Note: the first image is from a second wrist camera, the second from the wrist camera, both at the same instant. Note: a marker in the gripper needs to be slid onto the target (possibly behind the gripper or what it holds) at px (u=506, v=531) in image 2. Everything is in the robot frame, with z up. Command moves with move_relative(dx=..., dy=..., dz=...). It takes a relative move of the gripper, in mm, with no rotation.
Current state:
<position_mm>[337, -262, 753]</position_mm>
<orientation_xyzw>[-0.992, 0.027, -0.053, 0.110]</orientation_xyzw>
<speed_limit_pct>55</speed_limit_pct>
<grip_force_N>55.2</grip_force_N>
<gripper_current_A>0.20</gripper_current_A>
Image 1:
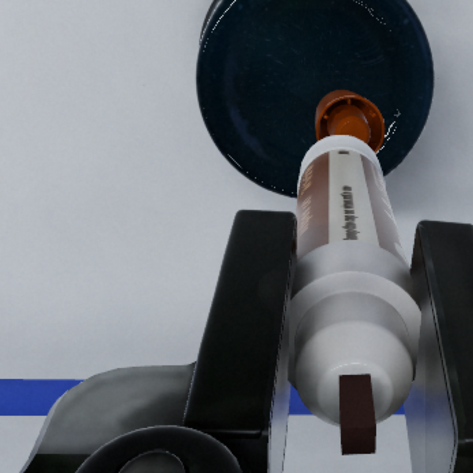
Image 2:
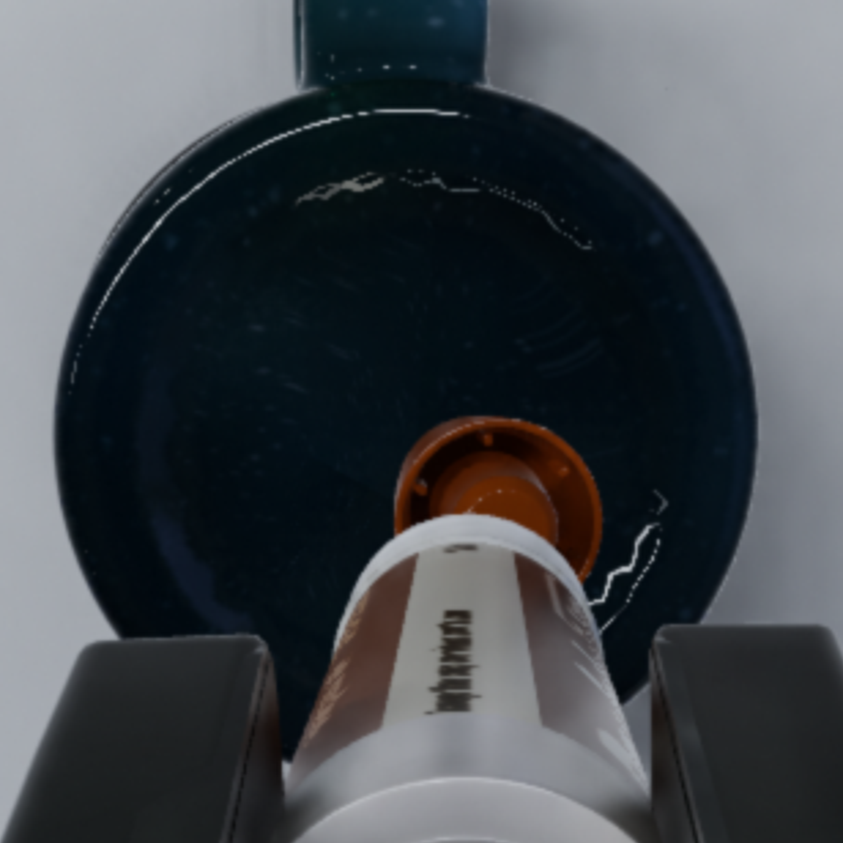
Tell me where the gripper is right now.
[337, -262, 753]
